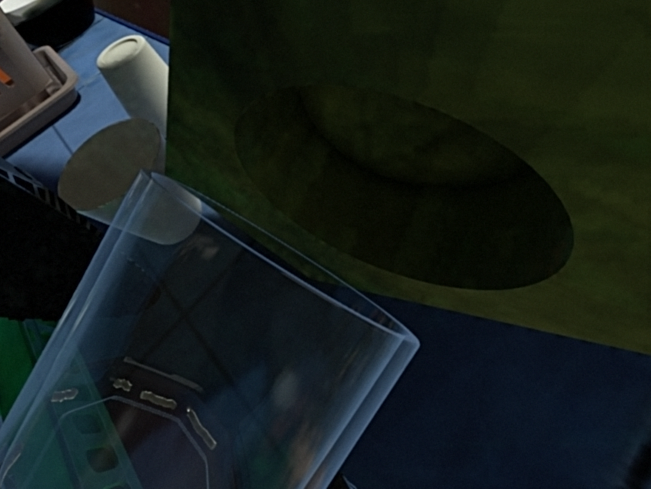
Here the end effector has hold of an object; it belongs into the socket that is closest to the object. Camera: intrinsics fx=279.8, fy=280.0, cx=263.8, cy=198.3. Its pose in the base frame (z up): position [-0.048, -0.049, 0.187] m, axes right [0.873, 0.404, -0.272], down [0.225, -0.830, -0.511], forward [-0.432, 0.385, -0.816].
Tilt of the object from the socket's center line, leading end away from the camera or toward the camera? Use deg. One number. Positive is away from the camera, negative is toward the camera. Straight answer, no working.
-16

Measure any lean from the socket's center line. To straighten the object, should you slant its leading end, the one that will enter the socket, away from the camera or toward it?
away

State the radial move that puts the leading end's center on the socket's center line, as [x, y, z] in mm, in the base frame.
[14.4, -2.0, -0.5]

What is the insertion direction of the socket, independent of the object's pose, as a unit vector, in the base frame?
[0.14, 0.99, 0.00]

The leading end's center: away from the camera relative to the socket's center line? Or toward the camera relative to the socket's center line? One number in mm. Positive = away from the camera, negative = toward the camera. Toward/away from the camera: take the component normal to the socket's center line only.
4.0

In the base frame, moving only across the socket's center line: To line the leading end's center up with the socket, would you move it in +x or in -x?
+x

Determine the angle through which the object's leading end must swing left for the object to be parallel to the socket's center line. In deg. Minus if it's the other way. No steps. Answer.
2

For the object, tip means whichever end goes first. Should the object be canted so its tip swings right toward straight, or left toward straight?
Left

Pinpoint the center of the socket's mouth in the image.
x=356, y=209

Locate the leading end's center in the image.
x=274, y=244

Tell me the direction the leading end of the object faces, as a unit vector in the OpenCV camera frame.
[0.52, -0.85, 0.06]

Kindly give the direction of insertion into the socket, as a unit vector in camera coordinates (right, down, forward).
[0.52, -0.79, 0.32]

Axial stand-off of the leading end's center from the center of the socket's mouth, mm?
18.0 mm

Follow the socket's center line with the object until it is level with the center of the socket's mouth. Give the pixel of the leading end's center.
x=306, y=190
